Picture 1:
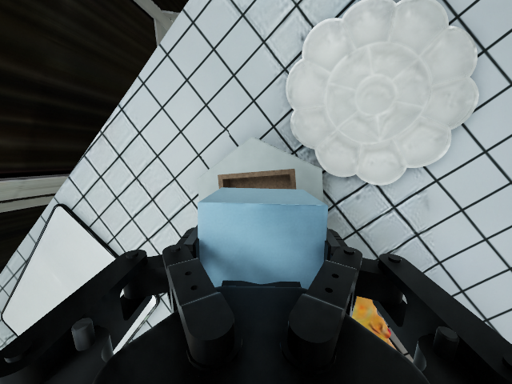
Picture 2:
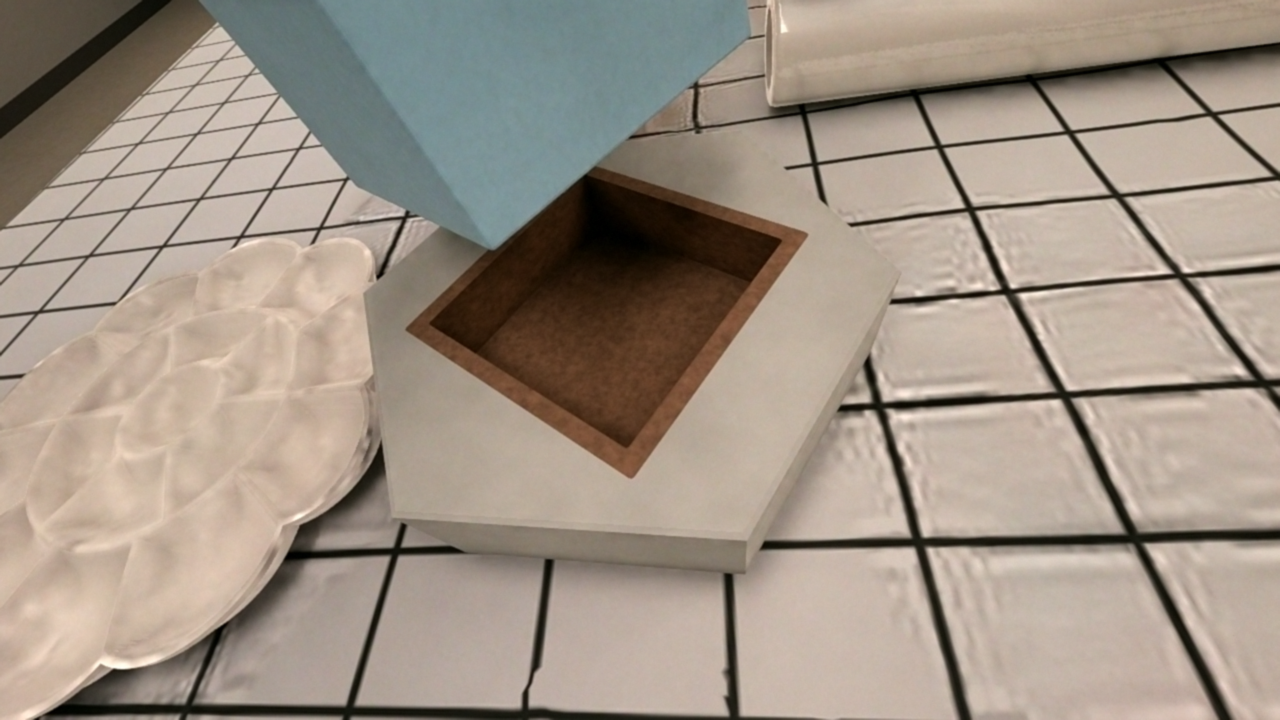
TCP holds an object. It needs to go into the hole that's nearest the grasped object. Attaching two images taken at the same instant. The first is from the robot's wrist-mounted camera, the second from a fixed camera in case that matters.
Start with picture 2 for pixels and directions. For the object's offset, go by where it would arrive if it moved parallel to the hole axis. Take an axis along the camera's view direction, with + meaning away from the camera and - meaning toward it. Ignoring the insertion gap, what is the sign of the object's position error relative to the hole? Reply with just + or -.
+
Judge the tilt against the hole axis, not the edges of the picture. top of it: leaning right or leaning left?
left
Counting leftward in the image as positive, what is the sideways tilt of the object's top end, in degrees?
7.0°
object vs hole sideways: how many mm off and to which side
2.3 mm, left
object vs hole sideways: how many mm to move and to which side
2.3 mm, right
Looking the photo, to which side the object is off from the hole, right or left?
Left
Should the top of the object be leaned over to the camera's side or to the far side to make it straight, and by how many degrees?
To the camera's side, 9.8 degrees.
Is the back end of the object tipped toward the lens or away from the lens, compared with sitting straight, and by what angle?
Away from the lens, 9.8°
